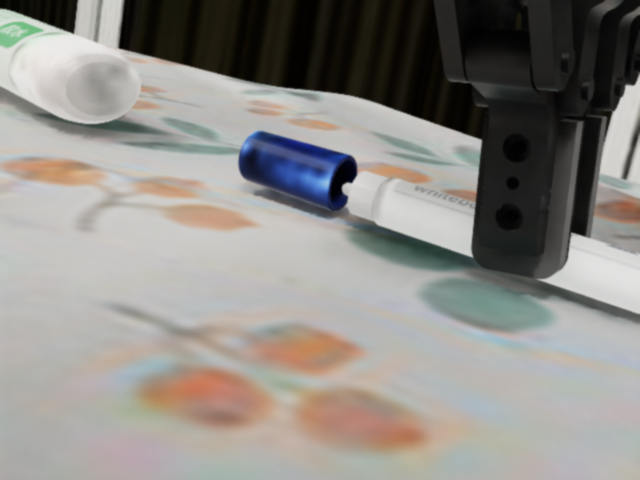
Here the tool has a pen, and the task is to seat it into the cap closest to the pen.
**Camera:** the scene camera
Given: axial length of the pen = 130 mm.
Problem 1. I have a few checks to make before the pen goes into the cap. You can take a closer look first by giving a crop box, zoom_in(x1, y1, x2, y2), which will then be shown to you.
zoom_in(220, 80, 430, 290)
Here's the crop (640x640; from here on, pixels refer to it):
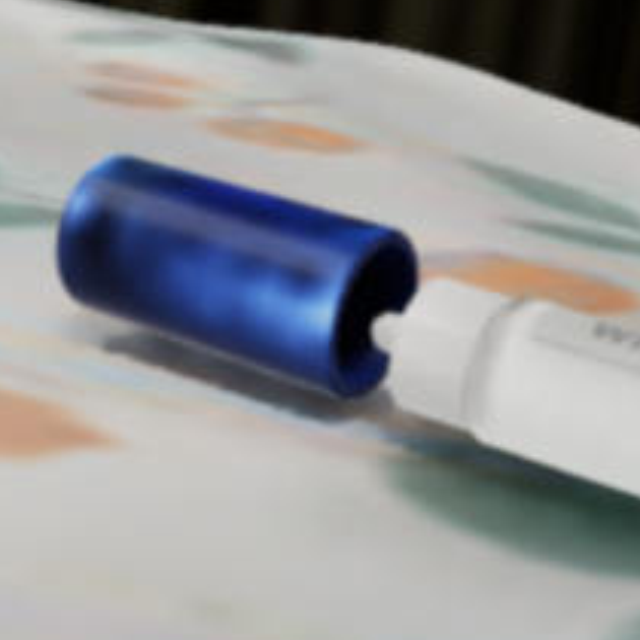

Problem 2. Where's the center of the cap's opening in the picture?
[375, 316]

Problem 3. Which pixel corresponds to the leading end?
[374, 326]

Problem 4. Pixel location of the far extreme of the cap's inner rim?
[406, 326]

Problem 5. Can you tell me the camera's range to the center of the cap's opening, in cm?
25.9 cm

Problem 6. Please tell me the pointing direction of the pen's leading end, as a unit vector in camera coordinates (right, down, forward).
[-0.84, -0.30, 0.45]

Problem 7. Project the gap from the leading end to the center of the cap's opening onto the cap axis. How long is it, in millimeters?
0.9 mm

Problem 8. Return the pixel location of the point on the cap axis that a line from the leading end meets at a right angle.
[383, 319]

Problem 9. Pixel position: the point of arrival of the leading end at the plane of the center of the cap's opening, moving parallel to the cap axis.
[365, 324]

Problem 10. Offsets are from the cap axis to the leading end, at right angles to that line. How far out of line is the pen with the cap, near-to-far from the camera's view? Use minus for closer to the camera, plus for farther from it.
-1.4 mm

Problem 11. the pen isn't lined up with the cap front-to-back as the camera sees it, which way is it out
forward, toward the camera

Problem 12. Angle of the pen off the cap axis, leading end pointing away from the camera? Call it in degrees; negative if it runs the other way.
0
